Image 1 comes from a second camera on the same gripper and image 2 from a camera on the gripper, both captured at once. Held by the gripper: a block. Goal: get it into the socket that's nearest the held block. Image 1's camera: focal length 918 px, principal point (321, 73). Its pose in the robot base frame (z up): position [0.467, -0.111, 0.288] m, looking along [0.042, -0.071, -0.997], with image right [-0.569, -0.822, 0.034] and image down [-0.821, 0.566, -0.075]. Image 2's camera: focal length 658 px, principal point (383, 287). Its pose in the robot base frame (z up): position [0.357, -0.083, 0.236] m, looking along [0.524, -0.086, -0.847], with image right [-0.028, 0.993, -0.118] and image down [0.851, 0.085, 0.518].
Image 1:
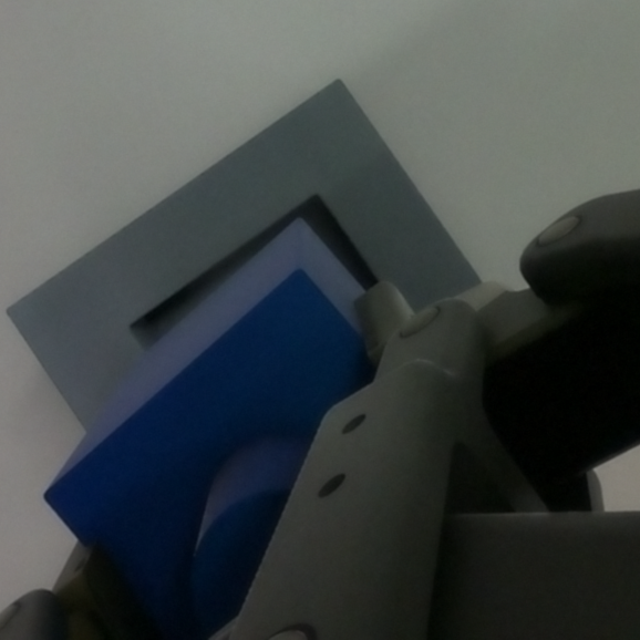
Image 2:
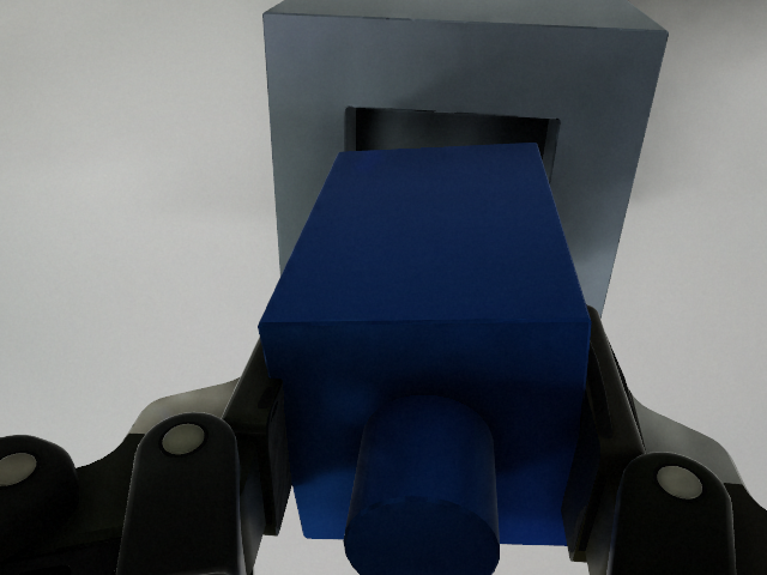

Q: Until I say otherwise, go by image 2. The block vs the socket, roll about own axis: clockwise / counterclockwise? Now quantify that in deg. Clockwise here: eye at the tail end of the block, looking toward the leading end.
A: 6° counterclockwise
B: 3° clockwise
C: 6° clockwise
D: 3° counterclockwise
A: A

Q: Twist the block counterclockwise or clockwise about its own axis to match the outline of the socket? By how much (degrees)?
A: 6° clockwise

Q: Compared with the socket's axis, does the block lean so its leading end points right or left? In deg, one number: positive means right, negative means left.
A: -1

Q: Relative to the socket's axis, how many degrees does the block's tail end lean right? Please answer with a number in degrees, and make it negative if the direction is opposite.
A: +1

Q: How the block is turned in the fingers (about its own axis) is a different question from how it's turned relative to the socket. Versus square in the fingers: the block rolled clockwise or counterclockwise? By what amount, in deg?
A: 6° counterclockwise
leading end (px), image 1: (289, 369)
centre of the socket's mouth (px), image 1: (288, 354)
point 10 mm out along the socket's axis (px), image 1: (288, 365)
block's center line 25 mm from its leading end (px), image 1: (287, 406)
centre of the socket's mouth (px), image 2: (443, 210)
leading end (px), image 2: (439, 236)
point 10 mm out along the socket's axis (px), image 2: (441, 227)
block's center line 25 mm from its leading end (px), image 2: (436, 290)
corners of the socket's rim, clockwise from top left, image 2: (344, 106), (560, 118), (529, 302), (345, 287)
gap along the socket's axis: 14.4 mm
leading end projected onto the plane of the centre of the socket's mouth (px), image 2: (442, 211)
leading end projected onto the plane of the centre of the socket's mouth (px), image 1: (289, 353)
